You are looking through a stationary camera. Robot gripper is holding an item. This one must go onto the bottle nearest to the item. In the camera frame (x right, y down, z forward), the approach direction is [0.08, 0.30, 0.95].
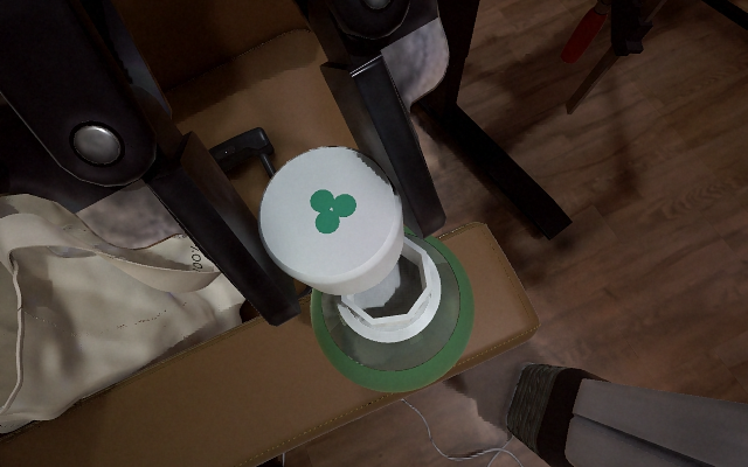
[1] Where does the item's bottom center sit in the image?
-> (343, 235)

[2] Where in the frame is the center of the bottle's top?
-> (384, 275)

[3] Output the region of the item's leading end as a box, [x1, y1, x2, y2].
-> [285, 180, 403, 294]

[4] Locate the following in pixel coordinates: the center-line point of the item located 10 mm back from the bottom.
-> (335, 222)

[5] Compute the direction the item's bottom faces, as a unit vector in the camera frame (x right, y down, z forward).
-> [0.10, 0.28, 0.95]

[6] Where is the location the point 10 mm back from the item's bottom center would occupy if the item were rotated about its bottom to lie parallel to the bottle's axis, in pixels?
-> (336, 222)

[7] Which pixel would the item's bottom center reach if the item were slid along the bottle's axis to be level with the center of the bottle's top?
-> (346, 240)

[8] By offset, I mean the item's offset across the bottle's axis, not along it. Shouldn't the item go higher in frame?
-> No

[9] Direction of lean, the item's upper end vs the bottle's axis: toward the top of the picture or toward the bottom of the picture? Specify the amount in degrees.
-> Down, 1°

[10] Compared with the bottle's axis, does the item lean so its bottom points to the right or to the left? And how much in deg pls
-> Right, 1°
